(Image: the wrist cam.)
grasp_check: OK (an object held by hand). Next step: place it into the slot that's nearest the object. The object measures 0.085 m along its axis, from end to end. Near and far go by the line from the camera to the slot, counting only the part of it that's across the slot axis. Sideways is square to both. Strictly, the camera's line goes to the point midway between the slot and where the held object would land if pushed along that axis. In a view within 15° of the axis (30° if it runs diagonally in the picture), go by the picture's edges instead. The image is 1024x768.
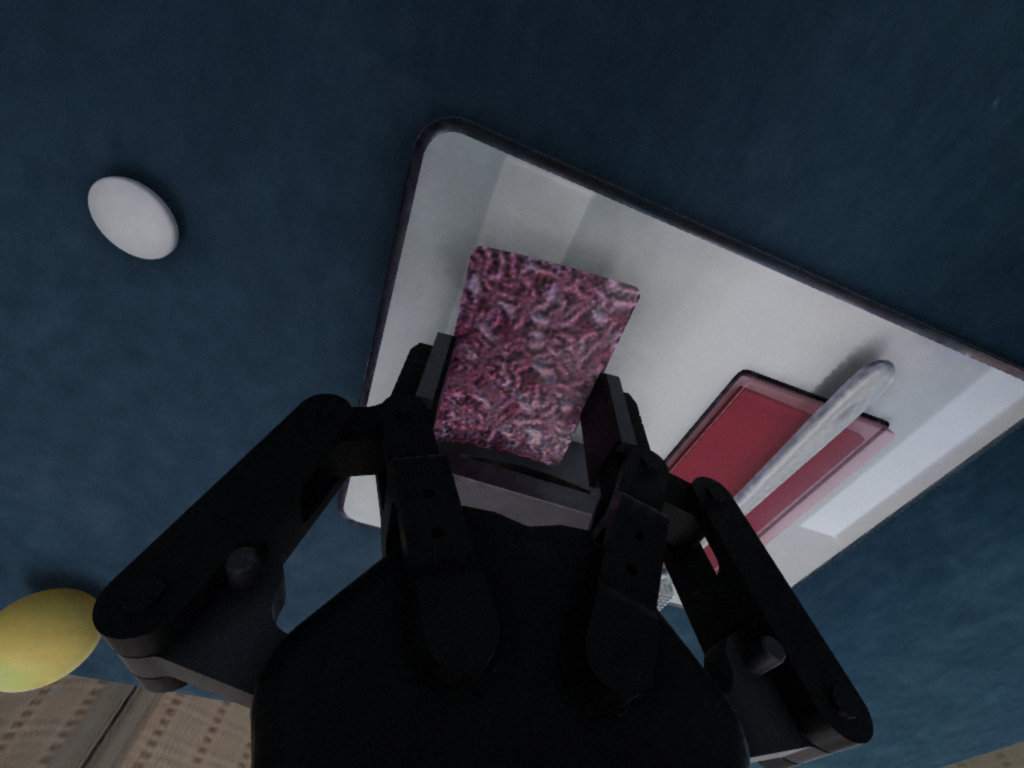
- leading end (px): (496, 451)
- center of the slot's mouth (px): (530, 472)
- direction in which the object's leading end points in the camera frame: [-0.26, 0.77, 0.58]
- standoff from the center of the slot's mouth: 3.3 mm
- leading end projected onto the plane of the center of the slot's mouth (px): (493, 457)
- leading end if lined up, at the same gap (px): (533, 467)

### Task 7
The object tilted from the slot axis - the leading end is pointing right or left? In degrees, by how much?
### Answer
5° right

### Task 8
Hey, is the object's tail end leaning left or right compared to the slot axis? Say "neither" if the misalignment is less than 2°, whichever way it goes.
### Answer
left

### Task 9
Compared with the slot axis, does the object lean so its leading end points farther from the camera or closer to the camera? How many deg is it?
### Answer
4° farther

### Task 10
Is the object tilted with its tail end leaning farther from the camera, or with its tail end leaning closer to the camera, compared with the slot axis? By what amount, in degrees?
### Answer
4° closer
